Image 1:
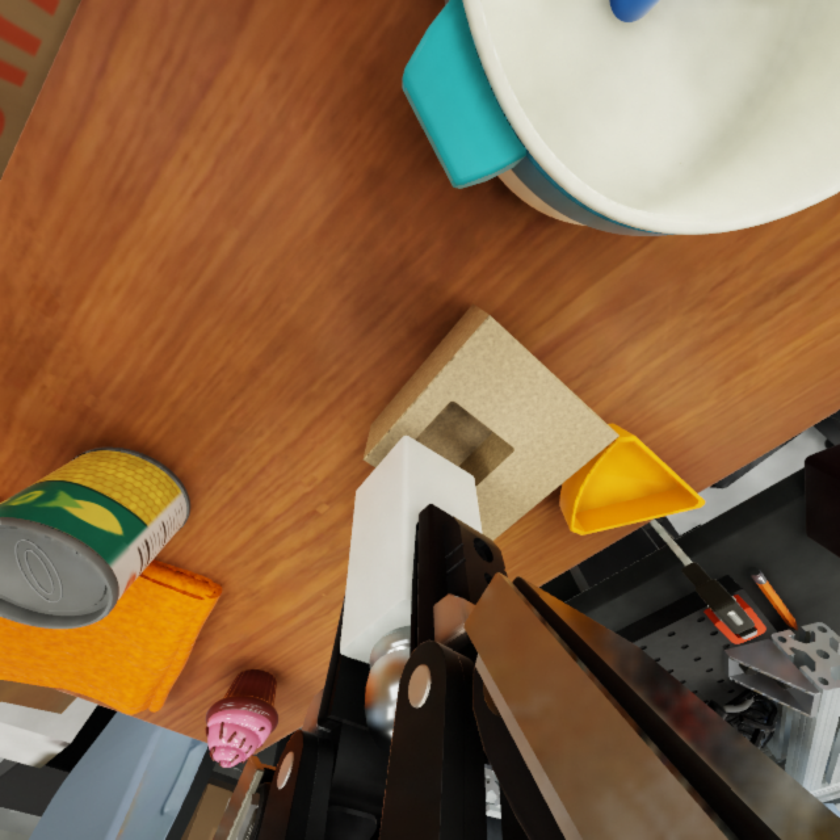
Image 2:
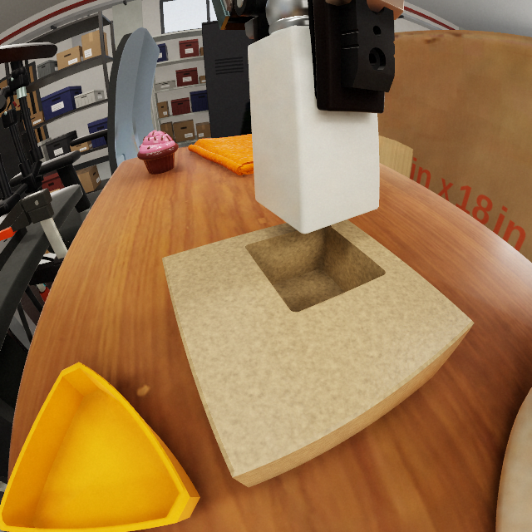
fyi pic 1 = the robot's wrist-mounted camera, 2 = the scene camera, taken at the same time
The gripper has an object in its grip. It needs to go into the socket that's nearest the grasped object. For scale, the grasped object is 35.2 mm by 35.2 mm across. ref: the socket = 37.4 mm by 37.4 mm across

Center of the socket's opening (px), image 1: (455, 455)
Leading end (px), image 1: (414, 483)
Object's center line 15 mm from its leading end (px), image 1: (415, 510)
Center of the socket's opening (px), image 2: (313, 258)
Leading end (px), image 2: (315, 203)
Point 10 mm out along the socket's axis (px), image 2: (315, 234)
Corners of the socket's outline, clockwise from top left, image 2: (243, 245), (325, 222), (387, 273), (293, 313)
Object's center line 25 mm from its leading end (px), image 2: (313, 138)
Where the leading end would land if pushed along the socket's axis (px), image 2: (313, 230)
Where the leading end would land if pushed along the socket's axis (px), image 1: (414, 466)
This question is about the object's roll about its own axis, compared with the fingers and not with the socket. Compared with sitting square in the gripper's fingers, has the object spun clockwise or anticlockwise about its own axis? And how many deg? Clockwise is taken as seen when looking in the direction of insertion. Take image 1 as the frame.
Anticlockwise, 1°
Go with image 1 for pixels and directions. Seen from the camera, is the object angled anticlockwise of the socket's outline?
Yes
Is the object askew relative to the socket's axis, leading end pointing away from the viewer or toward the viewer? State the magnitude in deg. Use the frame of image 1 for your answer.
Toward, 4°
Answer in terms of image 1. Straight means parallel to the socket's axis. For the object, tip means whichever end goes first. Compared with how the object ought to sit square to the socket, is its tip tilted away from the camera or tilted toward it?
Toward it
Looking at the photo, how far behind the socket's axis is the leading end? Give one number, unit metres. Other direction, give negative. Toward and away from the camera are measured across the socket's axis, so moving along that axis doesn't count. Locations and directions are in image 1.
+0.0032
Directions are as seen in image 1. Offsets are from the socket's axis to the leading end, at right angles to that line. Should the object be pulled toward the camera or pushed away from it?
pulled
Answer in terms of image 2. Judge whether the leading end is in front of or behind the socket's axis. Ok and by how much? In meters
Behind, 0.0187 m
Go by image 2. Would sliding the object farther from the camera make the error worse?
Yes
